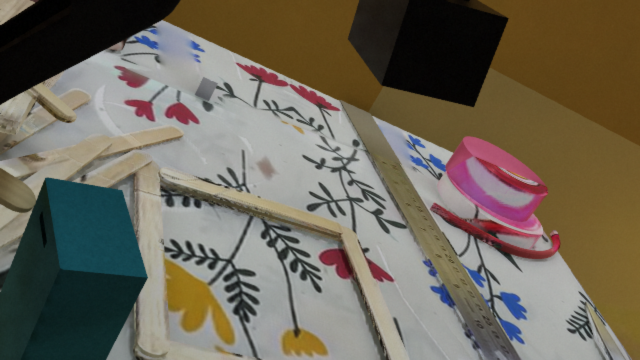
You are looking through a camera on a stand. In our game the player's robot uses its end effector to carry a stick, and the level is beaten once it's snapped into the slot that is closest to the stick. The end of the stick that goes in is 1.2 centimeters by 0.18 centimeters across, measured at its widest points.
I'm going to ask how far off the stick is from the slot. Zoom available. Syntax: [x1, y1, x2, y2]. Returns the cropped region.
[0, 140, 140, 280]
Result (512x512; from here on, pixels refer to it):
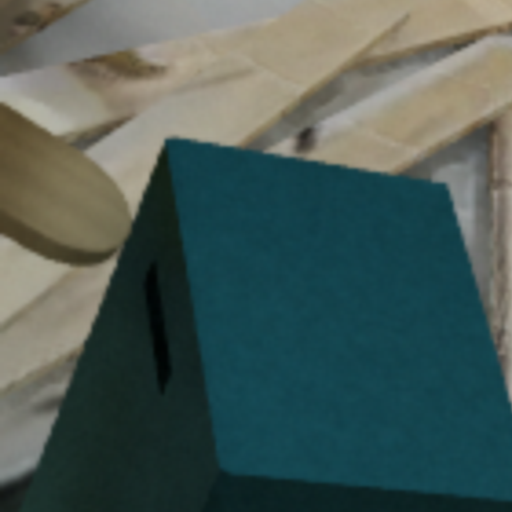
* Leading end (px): (123,241)
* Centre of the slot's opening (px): (157,325)
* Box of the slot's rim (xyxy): [143, 256, 171, 398]
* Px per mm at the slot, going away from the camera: 3.8
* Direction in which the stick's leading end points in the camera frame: [0.71, 0.56, 0.42]
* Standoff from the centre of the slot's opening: 2.0 mm
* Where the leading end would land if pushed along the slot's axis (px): (151,245)
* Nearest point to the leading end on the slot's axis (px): (128,322)
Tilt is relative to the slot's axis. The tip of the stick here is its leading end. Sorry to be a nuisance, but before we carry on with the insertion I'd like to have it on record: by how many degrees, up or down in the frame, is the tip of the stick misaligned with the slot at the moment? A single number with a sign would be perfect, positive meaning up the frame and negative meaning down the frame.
-24°
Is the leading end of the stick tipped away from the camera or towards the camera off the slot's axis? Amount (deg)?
Towards, 5°
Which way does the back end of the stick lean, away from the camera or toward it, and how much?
Away from the camera, 5 degrees.
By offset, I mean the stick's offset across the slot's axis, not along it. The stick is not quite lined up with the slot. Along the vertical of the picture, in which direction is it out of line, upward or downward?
Upward
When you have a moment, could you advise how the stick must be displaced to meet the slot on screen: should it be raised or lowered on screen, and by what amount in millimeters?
Lowered, 5.6 mm
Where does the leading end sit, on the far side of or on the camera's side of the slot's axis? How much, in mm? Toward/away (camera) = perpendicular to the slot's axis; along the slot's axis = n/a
Far side, 5.5 mm
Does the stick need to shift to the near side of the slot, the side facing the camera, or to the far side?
near
